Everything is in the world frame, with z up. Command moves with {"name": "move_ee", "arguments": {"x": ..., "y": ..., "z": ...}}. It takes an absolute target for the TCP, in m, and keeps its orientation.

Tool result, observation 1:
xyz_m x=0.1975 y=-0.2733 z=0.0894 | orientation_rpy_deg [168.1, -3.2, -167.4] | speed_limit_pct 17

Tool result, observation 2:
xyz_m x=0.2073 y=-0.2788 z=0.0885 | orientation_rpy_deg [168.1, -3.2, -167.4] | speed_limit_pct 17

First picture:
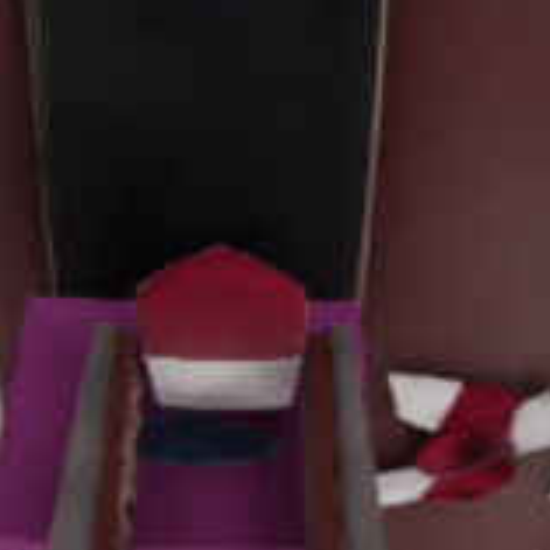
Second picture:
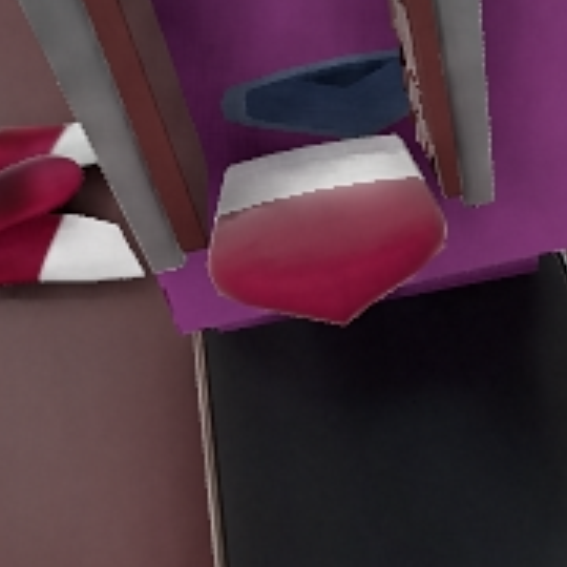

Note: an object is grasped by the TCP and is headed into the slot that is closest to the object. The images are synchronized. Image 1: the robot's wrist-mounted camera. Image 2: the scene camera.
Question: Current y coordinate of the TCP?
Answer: -0.2788 m

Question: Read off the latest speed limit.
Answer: 17%

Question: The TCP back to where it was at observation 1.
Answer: {"name": "move_ee", "arguments": {"x": 0.1975, "y": -0.2733, "z": 0.0894}}
